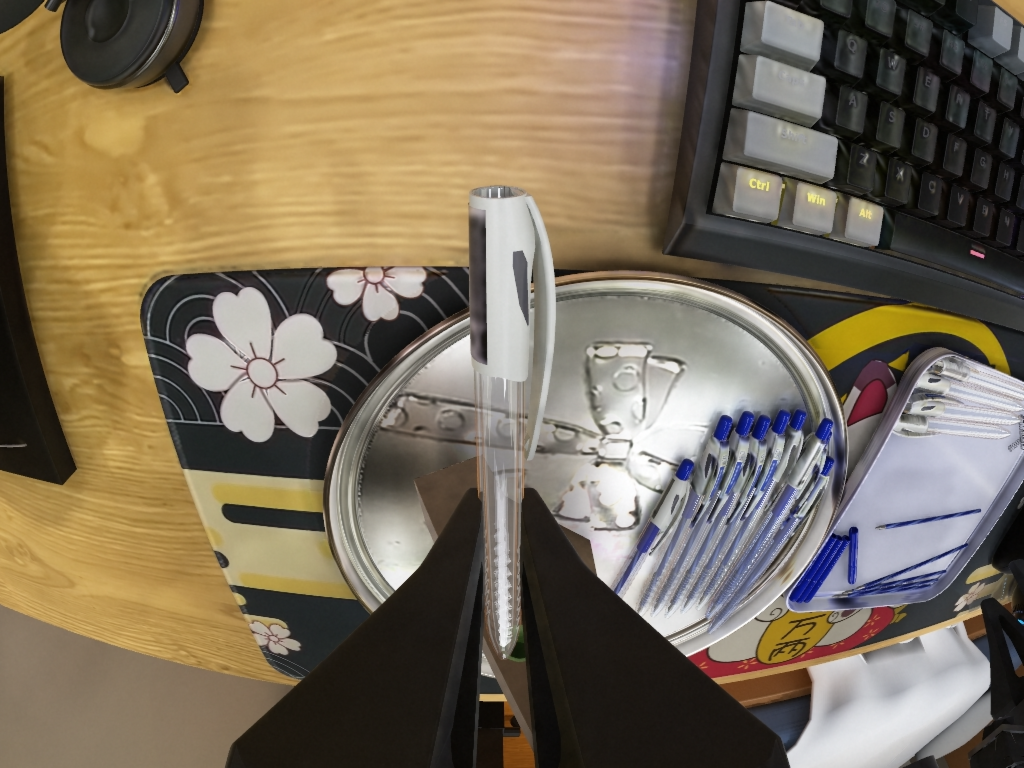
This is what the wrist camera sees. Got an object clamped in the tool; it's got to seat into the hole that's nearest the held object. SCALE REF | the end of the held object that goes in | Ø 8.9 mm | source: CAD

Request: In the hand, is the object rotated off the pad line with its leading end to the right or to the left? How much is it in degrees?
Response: 0°
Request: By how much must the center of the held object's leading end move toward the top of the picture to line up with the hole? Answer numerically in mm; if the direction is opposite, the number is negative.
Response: 5.0
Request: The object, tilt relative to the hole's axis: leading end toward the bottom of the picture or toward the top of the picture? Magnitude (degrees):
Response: 12° down
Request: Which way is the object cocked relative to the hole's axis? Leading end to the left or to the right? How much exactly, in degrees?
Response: 0°
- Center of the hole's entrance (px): (519, 643)
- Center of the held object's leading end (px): (503, 655)
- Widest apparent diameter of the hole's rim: 33 px
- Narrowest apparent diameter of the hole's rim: 31 px
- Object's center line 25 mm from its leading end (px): (503, 613)
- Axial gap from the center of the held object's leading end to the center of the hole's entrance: 4.3 mm
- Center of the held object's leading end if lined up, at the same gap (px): (519, 639)
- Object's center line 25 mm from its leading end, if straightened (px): (502, 631)
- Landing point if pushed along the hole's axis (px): (504, 658)
